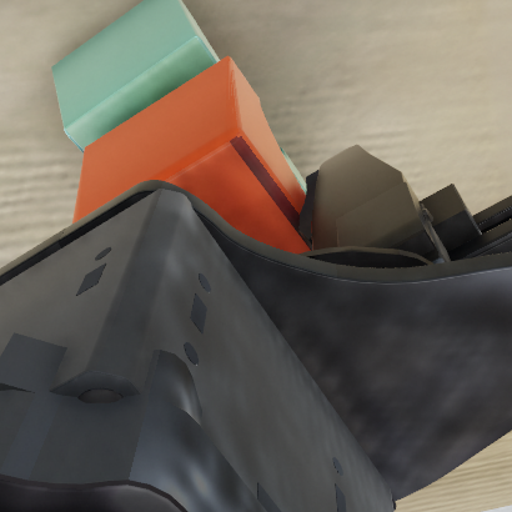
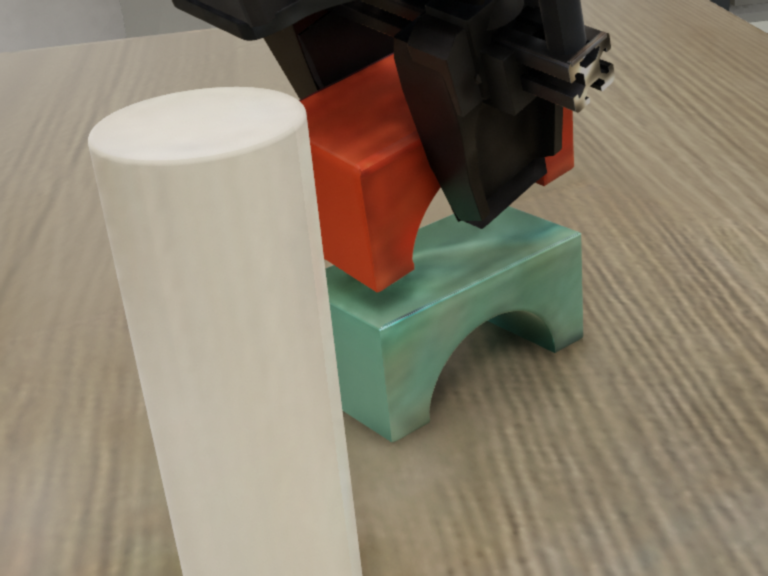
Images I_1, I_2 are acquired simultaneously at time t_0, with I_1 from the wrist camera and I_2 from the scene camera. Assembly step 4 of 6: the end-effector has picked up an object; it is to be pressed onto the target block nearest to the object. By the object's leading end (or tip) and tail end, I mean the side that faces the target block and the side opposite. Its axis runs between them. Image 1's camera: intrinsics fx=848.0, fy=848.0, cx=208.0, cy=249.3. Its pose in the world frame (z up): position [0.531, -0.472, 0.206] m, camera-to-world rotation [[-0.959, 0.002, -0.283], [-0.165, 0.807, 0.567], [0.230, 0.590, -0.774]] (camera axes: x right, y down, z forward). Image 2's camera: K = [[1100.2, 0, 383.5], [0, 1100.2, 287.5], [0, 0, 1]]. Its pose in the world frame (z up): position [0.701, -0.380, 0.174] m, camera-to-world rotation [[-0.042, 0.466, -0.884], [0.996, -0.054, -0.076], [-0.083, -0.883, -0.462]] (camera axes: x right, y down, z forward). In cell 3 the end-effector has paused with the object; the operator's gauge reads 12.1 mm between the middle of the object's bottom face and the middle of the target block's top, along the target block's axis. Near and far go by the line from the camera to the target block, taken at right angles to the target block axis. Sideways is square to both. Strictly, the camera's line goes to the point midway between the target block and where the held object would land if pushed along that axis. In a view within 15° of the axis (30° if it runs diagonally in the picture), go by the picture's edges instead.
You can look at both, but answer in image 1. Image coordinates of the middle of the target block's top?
(213, 190)
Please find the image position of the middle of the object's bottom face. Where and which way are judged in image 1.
(245, 219)
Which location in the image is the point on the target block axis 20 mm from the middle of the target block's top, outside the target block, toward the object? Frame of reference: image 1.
(239, 248)
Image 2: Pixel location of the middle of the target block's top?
(441, 255)
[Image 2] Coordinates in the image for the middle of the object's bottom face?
(431, 200)
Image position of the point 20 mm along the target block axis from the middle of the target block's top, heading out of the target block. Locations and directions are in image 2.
(435, 171)
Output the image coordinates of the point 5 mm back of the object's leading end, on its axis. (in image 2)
(430, 181)
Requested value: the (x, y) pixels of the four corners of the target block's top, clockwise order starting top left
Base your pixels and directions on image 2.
(291, 281), (489, 196), (584, 231), (380, 329)
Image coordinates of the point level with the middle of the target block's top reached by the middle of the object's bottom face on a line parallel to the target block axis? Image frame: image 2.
(435, 249)
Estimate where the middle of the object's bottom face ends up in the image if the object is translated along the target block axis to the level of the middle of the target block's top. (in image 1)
(230, 185)
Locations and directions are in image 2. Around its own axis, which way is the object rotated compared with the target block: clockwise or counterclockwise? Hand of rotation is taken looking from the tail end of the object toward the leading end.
counterclockwise
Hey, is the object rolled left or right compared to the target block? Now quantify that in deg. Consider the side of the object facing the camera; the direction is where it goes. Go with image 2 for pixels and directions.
2° right
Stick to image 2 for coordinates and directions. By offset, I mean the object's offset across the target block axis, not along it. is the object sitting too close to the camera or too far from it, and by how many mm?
too far from the camera, 3.2 mm
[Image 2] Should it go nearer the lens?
Yes
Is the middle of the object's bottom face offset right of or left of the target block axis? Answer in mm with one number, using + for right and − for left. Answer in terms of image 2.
-1.2
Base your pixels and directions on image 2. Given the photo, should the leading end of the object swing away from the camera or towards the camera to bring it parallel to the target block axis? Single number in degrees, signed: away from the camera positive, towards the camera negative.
-11
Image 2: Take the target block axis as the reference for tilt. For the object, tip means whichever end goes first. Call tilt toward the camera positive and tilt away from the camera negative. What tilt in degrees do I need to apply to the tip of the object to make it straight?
+11°
